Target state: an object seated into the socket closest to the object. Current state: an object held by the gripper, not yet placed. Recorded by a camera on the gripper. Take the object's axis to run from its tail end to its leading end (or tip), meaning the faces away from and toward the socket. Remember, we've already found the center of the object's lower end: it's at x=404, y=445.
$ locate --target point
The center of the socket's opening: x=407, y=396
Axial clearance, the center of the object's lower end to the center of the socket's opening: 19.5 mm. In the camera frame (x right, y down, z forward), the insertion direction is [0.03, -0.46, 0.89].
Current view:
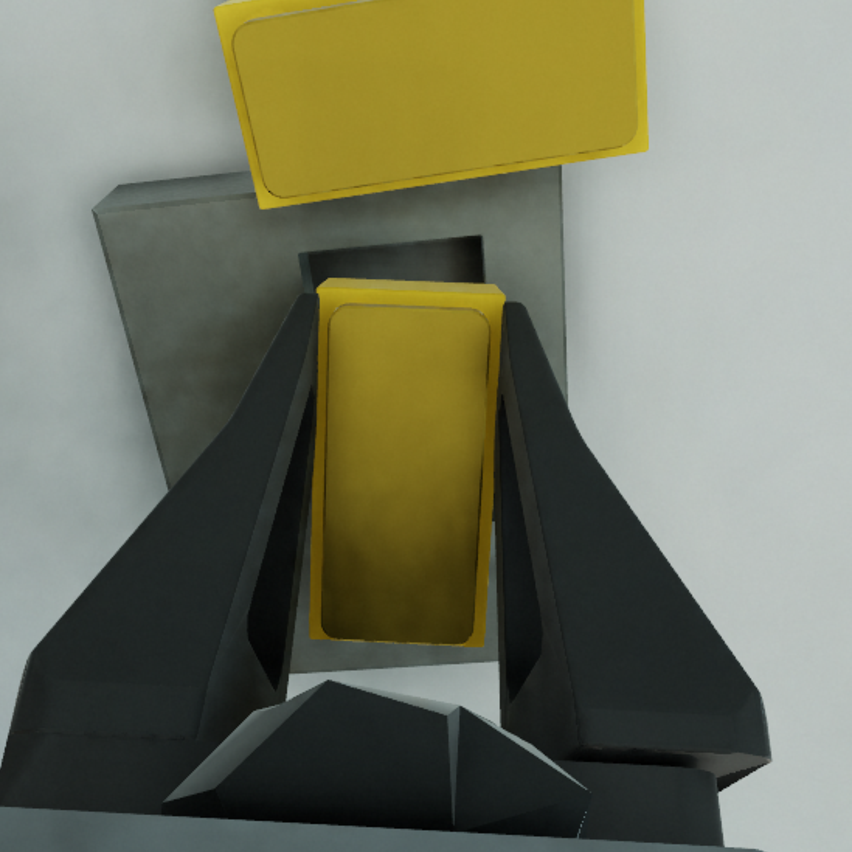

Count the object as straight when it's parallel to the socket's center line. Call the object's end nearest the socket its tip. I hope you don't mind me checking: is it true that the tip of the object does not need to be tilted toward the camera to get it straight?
No

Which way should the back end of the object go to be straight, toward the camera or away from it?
Away from the camera, by 17°.

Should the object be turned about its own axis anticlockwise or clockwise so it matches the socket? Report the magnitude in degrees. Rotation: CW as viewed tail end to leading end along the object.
8 degrees anticlockwise

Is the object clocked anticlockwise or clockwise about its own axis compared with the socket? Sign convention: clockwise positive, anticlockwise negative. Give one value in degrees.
8
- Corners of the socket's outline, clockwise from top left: x=297, y=252, x=482, y=234, x=502, y=520, x=344, y=532
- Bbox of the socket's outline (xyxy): [297, 234, 502, 532]
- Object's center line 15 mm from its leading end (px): x=403, y=467
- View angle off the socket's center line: 29 degrees
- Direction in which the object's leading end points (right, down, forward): [0.03, -0.19, 0.98]
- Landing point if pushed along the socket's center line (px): x=406, y=396
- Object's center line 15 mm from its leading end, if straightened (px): x=403, y=489
